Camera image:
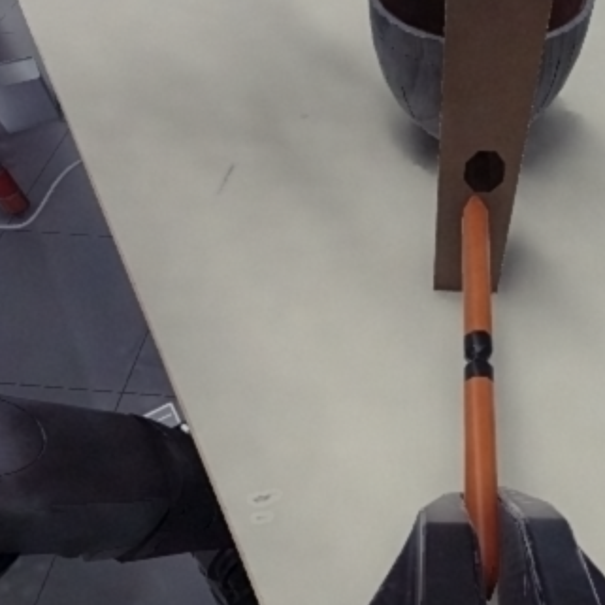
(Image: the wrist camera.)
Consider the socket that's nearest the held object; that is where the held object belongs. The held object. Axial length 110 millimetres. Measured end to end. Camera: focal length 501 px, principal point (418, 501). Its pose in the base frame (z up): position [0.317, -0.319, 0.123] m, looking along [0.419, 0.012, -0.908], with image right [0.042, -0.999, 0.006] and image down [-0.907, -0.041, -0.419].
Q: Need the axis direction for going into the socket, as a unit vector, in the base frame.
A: [1.00, 0.00, 0.00]

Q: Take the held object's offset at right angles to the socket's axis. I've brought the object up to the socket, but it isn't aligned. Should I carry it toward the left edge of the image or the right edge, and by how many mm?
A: The right edge, 3 mm

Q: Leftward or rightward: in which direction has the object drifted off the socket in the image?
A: Leftward

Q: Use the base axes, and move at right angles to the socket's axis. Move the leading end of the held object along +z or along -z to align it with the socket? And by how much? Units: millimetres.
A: +z, 6 mm

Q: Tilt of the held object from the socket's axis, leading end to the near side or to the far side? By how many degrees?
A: near side, 1 degree

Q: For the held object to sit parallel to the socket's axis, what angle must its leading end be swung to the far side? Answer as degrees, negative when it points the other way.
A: 1

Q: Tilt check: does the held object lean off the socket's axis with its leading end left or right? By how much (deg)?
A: 0 degrees

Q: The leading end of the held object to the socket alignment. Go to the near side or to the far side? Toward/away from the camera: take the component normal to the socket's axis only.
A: near side

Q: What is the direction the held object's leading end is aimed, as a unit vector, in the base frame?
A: [1.00, 0.01, 0.02]

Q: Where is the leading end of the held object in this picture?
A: (474, 199)

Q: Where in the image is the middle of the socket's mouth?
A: (484, 172)

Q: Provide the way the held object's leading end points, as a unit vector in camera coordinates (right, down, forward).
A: [0.03, -0.92, 0.40]

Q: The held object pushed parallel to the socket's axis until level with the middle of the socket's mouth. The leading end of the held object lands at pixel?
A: (474, 193)
